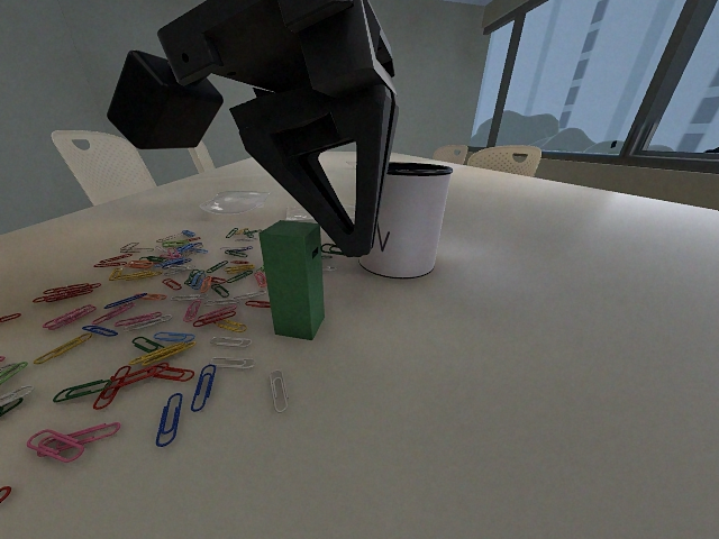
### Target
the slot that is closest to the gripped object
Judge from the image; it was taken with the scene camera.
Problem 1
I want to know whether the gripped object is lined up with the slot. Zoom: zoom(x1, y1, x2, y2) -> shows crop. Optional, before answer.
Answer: zoom(270, 210, 390, 330)
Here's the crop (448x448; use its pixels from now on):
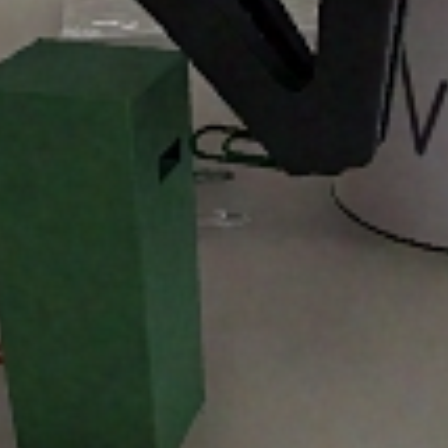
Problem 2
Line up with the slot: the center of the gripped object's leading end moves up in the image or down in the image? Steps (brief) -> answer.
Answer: Leading end at (190, 139), slot at (170, 159)
Gap along the axis ≈ 2.5 mm
Pushed straight in, it lands at (176, 138)
Its miss has a component of 21.9 px up in the image
Scale that way ≈ 6.08 px/mm
Offset = 21.9 / 6.08 = 3.6 mm
So: down
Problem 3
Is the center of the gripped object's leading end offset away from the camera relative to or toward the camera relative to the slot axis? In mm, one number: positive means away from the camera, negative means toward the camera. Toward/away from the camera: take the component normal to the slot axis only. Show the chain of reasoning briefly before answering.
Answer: Leading end at (190, 139), slot at (170, 159)
Gap along the axis ≈ 2.5 mm
Pushed straight in, it lands at (176, 138)
Its miss has a component of 3.8 px away from the camera
Scale that way ≈ 2.05 px/mm
Offset = 3.8 / 2.05 = 1.9 mm
So: +1.9
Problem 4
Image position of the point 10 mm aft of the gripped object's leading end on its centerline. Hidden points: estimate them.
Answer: (248, 147)
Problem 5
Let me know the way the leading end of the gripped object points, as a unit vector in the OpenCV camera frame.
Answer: [-0.97, -0.14, 0.20]
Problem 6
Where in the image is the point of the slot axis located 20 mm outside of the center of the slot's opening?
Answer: (288, 171)
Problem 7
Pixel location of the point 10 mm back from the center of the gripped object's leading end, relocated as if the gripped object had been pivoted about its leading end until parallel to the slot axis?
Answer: (248, 145)
